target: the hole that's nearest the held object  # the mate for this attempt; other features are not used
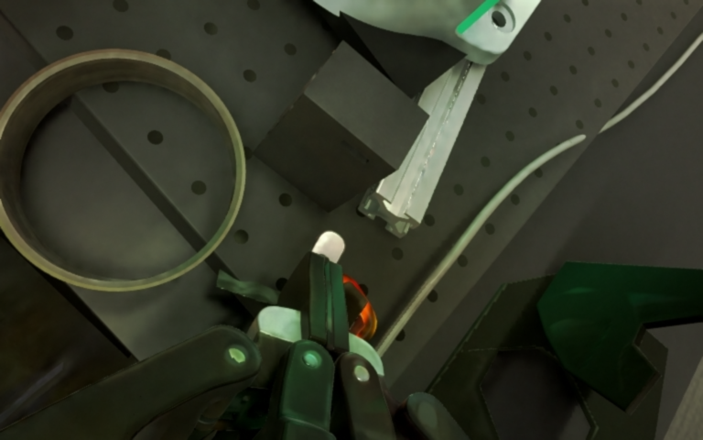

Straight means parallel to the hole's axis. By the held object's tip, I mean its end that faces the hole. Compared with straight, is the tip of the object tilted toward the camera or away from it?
The tip is tilted 9° toward the camera.

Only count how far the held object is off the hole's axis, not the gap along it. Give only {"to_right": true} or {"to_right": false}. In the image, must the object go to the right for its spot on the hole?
{"to_right": false}

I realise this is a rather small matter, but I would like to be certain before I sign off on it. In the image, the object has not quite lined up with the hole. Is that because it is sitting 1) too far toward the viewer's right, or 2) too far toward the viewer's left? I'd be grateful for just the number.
1

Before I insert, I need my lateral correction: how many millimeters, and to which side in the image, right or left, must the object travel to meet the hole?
9.8 mm, left
